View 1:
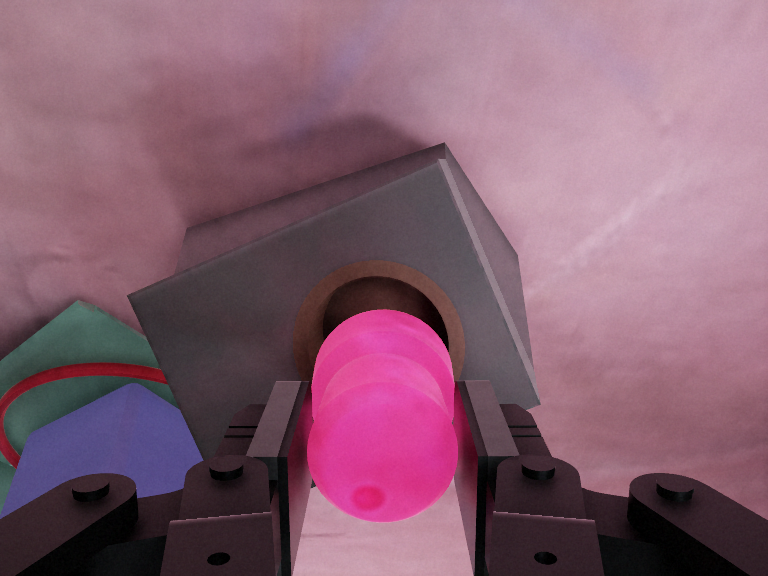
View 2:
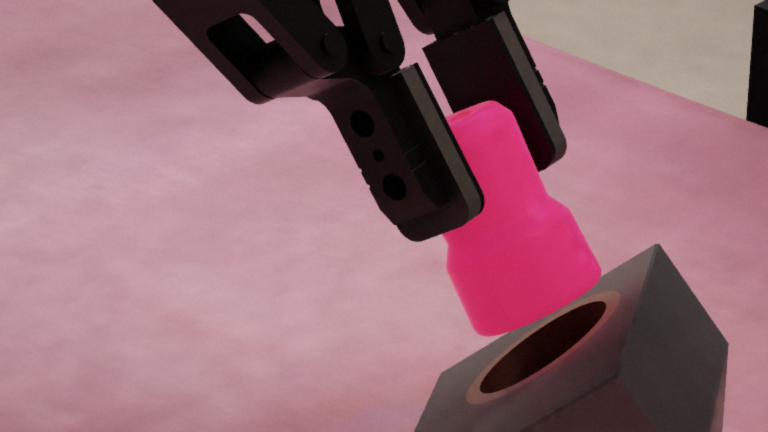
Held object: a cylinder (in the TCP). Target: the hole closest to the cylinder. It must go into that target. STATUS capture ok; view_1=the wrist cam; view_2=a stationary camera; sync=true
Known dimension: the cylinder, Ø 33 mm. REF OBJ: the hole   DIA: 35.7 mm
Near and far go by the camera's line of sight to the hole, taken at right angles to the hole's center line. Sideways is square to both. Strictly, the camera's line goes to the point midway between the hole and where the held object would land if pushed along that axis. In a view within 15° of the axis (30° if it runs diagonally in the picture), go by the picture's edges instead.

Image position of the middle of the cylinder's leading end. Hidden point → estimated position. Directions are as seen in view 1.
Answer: (383, 373)

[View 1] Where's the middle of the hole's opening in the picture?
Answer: (377, 346)

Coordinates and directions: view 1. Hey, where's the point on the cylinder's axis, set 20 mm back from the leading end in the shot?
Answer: (383, 404)

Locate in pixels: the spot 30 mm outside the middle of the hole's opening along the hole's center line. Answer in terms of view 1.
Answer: (357, 379)

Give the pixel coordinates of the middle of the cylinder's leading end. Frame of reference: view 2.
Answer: (541, 307)

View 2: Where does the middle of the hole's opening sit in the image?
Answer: (542, 346)

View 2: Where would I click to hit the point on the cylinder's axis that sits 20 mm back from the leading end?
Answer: (503, 231)

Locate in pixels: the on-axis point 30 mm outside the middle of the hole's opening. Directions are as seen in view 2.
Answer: (470, 244)

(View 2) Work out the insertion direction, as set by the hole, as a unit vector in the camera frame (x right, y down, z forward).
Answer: [0.57, 0.80, 0.16]

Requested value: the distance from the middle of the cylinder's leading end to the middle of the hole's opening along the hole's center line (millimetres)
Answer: 8

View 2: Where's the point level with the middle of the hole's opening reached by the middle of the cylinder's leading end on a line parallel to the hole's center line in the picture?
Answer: (561, 335)

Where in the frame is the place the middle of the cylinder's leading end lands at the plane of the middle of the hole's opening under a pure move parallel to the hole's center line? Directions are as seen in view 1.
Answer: (387, 364)

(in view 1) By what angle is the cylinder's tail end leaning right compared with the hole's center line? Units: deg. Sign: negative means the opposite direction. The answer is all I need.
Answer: 9

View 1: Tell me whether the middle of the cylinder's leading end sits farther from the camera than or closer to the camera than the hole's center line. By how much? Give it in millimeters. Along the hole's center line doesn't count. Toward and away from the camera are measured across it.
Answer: 3 mm farther

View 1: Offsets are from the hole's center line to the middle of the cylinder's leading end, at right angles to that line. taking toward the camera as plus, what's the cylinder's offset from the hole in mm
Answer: -3 mm

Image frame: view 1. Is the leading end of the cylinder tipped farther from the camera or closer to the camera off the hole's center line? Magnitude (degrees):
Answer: 0 deg
